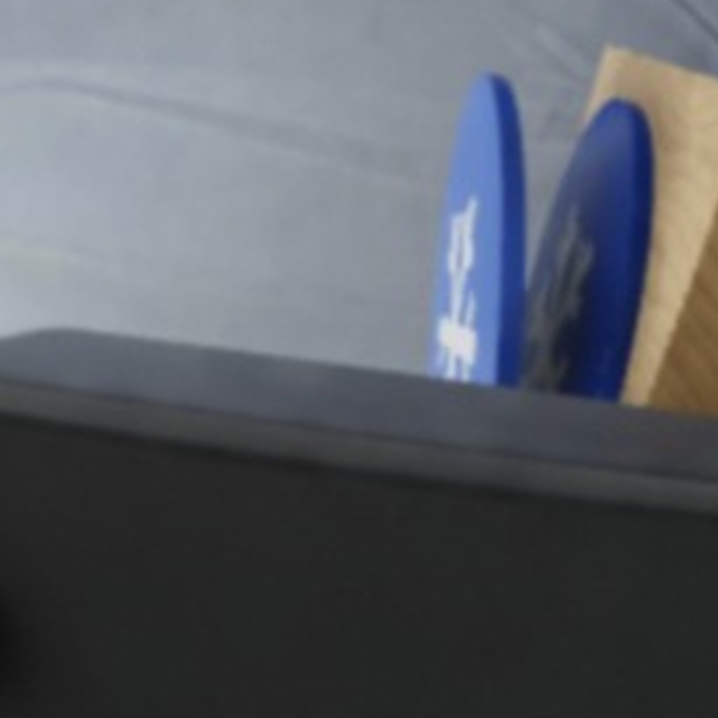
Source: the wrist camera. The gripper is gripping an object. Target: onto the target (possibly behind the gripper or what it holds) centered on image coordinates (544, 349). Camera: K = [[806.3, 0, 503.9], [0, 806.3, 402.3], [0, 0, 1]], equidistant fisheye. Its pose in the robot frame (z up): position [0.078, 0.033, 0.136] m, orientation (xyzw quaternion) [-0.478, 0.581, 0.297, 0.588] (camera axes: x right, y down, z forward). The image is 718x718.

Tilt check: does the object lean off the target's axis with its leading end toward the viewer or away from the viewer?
away

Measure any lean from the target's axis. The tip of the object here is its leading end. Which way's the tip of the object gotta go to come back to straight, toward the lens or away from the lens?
Toward

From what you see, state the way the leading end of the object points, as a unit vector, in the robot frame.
[0.17, -0.02, -0.98]

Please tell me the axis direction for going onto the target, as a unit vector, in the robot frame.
[0.00, 0.00, -1.00]

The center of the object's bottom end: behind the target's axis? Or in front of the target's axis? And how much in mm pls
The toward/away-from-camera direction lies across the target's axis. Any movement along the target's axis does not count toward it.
Unclear from this view: probably between 8 mm in front and 17 mm behind. A closer look or another angle would help.
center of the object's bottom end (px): (471,338)
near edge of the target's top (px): (605,362)
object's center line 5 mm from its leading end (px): (453,337)
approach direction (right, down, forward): [0.97, 0.22, 0.13]
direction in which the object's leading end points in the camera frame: [0.98, 0.05, 0.18]
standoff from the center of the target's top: 21 mm
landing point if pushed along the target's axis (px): (543,355)
